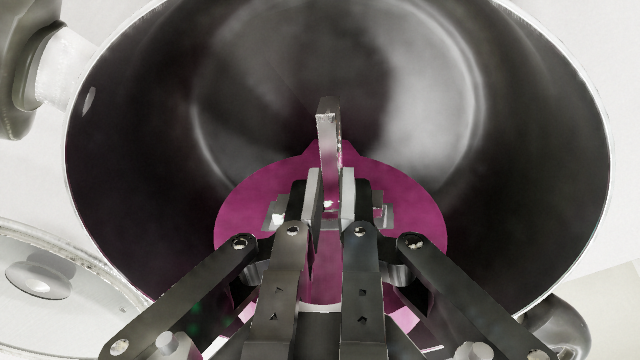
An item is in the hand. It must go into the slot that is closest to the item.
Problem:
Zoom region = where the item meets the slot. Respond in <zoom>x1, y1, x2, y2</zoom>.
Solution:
<zoom>220, 60, 420, 260</zoom>
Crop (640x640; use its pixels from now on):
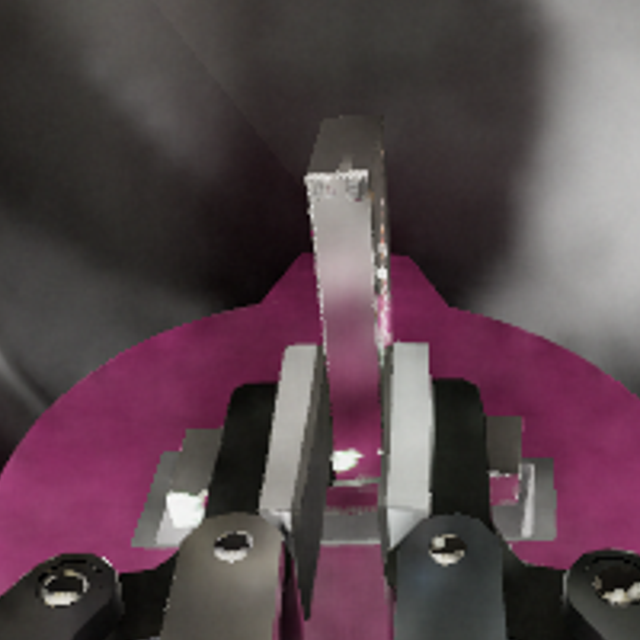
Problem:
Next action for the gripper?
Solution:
Tilt the item's back end 5° right and 6° away from the camera, pivoting on its leading end. Then slide it straight in.
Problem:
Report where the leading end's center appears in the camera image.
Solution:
(350, 487)
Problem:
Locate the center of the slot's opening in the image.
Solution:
(351, 501)
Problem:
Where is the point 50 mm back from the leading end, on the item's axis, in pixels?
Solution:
(323, 254)
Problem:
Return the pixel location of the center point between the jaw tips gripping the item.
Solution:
(358, 385)
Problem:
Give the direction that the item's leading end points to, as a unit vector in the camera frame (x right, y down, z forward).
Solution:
[0.09, 0.70, 0.71]
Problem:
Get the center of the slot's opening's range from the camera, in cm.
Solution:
19.3 cm
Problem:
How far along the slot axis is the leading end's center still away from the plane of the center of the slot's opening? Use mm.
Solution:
3.3 mm
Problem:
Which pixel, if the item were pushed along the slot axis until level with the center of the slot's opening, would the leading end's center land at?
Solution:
(350, 501)
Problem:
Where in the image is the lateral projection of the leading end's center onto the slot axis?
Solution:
(351, 487)
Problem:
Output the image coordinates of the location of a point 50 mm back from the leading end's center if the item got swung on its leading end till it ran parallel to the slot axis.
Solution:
(355, 229)
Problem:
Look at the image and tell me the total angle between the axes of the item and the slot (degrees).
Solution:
8°
